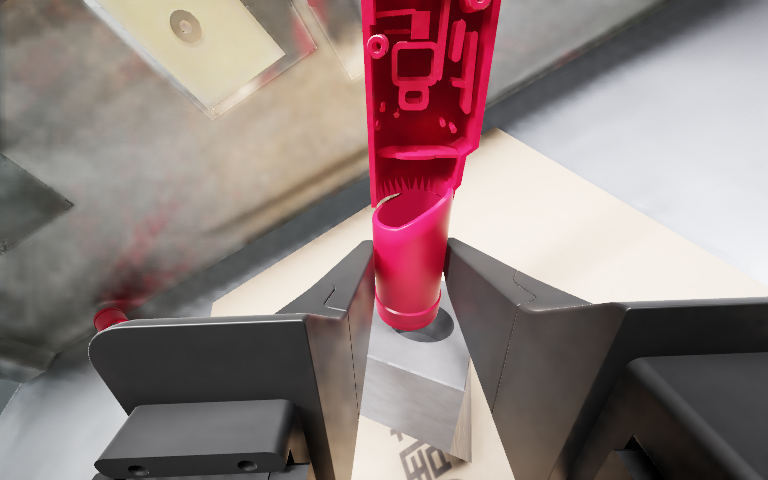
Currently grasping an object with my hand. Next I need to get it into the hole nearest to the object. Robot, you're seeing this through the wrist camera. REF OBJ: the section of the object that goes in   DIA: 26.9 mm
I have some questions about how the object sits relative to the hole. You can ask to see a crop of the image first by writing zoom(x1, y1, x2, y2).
zoom(240, 100, 620, 480)
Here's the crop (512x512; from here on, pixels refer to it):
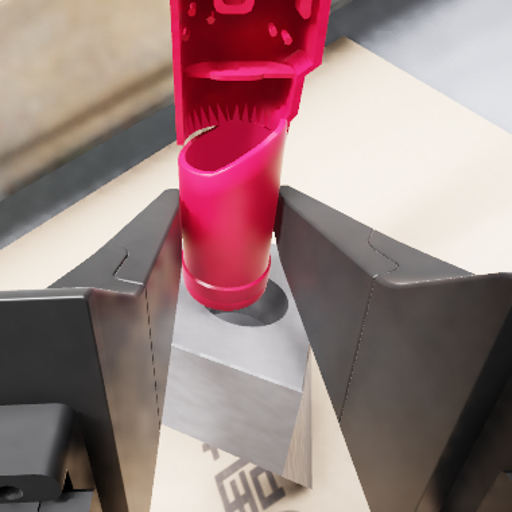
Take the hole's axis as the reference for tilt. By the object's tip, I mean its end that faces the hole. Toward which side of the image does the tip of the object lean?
Right
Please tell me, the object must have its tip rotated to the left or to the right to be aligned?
To the left.
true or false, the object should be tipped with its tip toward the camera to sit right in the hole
true
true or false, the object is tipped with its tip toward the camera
false
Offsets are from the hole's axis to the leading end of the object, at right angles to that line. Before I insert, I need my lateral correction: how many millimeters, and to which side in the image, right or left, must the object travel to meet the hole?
6.5 mm, right
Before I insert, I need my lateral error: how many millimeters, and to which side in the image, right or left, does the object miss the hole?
6.5 mm, left
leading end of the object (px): [225, 277]
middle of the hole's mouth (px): [243, 295]
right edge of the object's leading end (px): [266, 283]
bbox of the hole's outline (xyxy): [199, 269, 288, 326]
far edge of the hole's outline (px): [245, 270]
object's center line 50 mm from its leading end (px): [230, 136]
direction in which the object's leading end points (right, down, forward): [0.02, 0.81, 0.59]
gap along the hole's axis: 6.1 mm
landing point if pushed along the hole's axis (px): [223, 293]
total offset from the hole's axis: 6.6 mm
